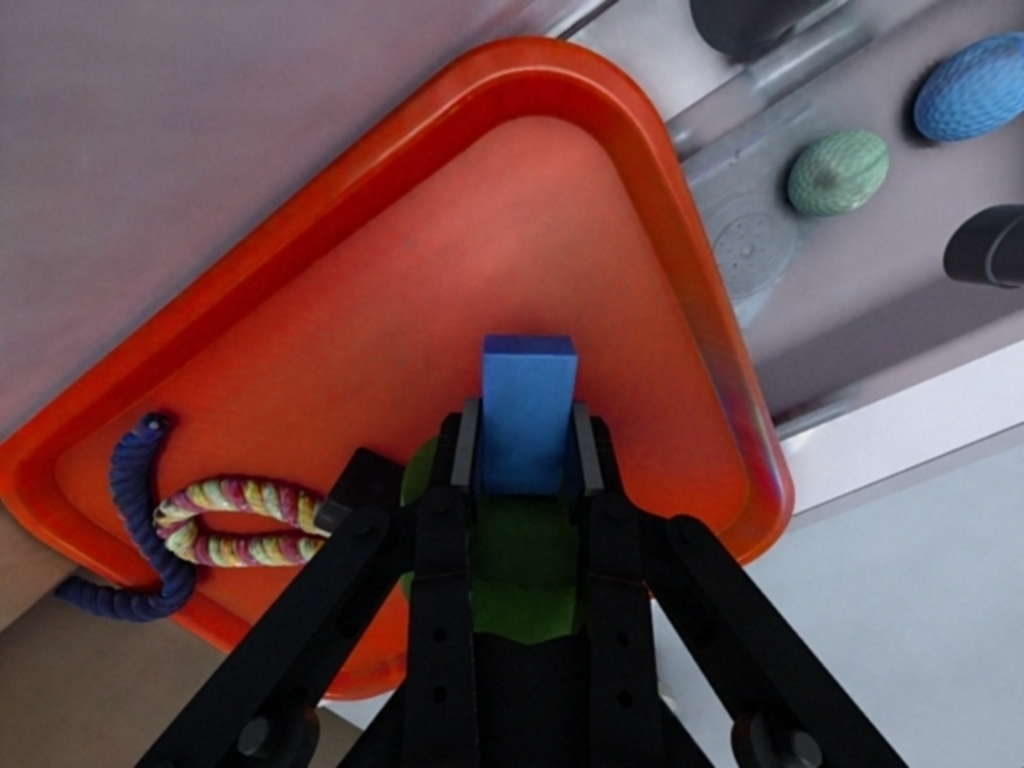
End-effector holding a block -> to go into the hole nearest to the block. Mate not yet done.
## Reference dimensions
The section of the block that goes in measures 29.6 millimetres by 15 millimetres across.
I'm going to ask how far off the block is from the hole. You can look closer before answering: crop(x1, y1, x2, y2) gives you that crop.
crop(400, 270, 700, 570)
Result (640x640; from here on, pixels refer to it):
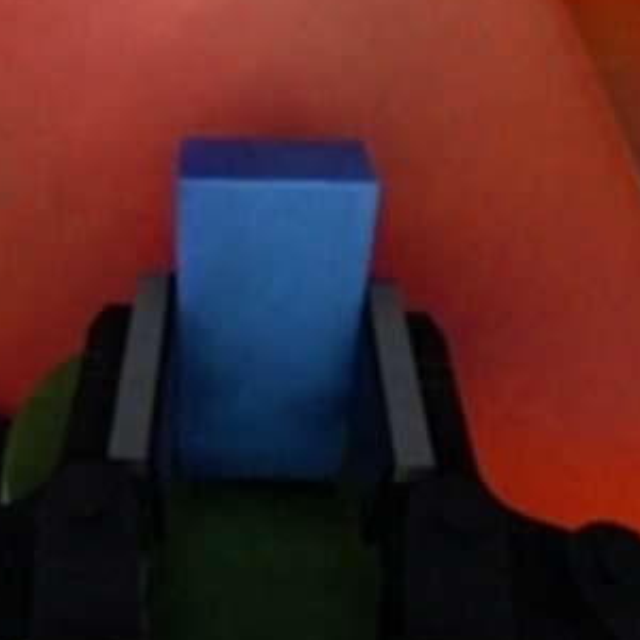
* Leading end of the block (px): (257, 451)
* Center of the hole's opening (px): (253, 454)
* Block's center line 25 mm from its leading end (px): (263, 346)
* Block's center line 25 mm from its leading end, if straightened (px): (284, 342)
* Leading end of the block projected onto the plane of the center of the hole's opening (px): (254, 464)

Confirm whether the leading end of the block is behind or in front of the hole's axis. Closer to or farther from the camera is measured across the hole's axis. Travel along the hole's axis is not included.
In front

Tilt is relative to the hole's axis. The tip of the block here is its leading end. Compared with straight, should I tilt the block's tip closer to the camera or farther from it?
Closer to the camera.

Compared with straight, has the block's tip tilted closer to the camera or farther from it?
Farther from the camera.

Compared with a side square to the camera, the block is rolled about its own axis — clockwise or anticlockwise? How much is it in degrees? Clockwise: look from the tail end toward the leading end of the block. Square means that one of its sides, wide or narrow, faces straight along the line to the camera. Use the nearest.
3° anticlockwise

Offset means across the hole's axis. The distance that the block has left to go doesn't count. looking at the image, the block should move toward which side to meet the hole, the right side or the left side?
the left side

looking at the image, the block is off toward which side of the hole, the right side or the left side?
the right side

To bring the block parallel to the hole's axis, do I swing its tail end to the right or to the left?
Right

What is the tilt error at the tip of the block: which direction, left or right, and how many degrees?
Right, 8°

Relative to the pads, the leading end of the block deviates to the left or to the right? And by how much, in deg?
0°
